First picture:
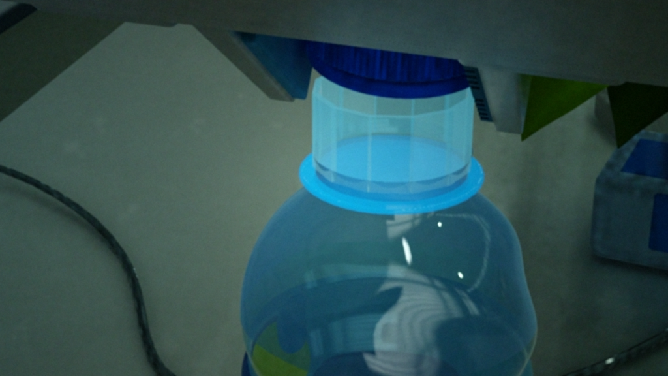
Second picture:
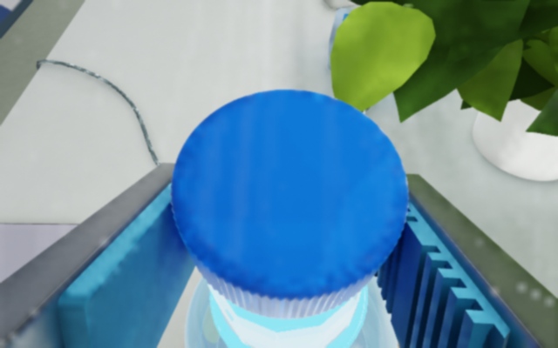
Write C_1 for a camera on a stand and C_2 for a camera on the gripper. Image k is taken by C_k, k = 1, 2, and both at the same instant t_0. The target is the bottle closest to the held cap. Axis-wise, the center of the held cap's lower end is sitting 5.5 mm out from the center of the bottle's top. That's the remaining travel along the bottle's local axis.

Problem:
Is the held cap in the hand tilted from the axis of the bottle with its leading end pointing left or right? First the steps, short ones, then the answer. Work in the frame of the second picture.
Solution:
Leading end at x=285, y=221
20 mm back along its center line: x=290, y=174
If it were straight, that would be at x=283, y=162
The difference has a component of 6.5 px right
At about 5.8 px/mm, that's 6.5 / 5.8 = 1.1 mm
Its back end leans asin(1.1 / 20) = 3° that way, so its leading end points left
=> left

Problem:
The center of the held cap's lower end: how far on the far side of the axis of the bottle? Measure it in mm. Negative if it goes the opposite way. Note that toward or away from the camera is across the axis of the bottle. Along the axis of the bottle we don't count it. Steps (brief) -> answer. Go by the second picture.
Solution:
The second picture: leading end at x=285, y=221, bottle at x=285, y=253
The first picture: leading end at x=398, y=56, bottle at x=393, y=88
Let g be the gap along the axis, d the offset away from the second picture's camera, and s the offset to the right in the second picture
s ≈ 0.4 mm
In the second picture it looks 6.9 mm out along the axis: 0.43 g + 0.9 d = 6.9
In the first picture it looks 6.9 mm out along the axis: 0.94 g + 0.34 d - 0.04 s = 6.9
Solving: g = 5.5 mm, d = 5.0 mm
=> +5.0

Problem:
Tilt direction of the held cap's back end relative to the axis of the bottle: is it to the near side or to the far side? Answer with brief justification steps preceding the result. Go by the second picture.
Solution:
If it were straight, the held cap would be seen about 30° from end-on
It's seen about 23° from end-on
Its back end leans 30 - 23 = 7° to the near side, so its leading end points to the far side
=> near side

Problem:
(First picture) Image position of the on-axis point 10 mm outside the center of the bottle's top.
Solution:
x=394, y=44

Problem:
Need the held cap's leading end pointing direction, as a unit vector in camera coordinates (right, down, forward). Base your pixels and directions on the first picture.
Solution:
[-0.04, 0.84, 0.53]

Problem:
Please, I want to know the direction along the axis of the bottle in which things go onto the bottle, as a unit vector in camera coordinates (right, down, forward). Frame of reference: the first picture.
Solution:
[0.00, 0.91, 0.42]

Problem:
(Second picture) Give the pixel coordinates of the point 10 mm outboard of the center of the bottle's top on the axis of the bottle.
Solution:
x=284, y=231

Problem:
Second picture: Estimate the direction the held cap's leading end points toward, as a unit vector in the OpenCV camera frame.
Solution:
[-0.02, 0.51, 0.86]

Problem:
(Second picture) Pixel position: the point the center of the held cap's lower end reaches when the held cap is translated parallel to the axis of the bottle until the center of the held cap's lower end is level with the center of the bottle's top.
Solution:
x=286, y=233

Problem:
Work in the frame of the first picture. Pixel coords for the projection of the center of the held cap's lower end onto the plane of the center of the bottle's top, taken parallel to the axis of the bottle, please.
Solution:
x=397, y=80

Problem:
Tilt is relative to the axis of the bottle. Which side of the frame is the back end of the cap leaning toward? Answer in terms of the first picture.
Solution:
Right
